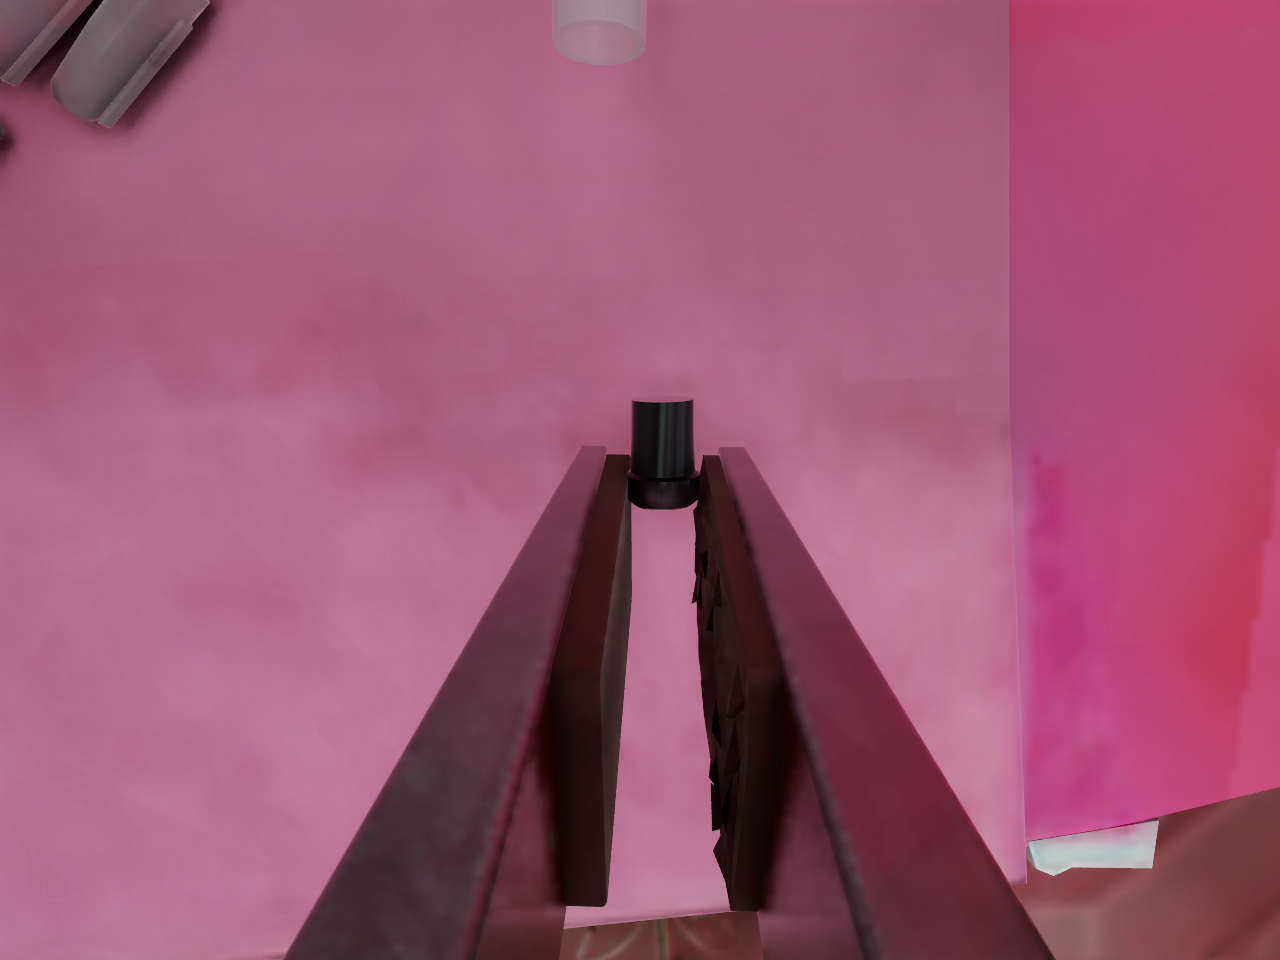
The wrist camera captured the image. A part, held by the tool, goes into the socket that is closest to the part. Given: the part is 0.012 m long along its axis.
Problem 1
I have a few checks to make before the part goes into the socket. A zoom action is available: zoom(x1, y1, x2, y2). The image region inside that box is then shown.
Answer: zoom(260, 0, 960, 700)
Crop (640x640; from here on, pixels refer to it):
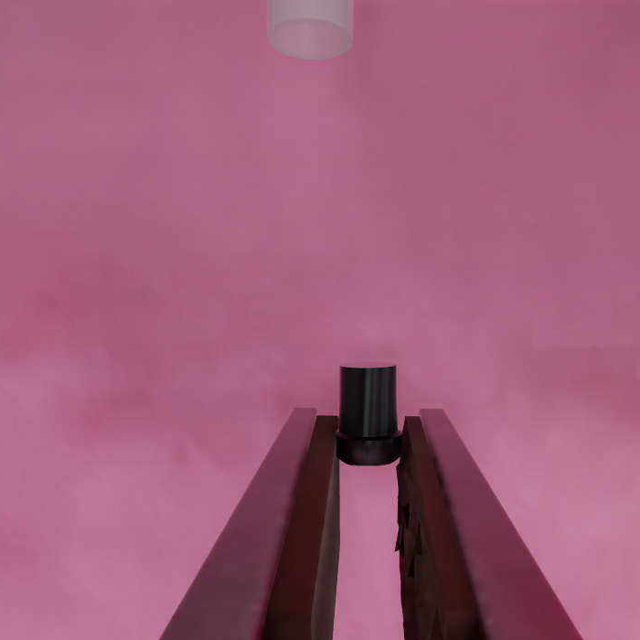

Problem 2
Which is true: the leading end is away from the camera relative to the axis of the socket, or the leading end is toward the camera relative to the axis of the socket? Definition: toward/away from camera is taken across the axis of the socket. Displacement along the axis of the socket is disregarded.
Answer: toward

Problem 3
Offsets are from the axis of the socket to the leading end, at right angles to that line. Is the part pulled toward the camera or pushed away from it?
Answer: pulled

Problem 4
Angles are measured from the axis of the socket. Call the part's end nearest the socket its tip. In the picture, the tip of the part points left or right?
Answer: left

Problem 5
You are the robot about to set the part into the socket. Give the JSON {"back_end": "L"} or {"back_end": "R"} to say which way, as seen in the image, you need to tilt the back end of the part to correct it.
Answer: {"back_end": "L"}

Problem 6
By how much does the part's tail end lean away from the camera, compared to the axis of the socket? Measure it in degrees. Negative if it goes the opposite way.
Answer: 1

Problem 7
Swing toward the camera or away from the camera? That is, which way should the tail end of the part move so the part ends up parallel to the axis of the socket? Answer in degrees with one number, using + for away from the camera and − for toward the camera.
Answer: -1
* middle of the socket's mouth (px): x=309, y=40
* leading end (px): x=367, y=364
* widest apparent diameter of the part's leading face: 58 px
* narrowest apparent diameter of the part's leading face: 6 px
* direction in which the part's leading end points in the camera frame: [-0.02, -0.97, -0.24]
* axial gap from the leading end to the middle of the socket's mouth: 35.8 mm
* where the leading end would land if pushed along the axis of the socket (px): x=376, y=30
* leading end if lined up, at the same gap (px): x=308, y=361
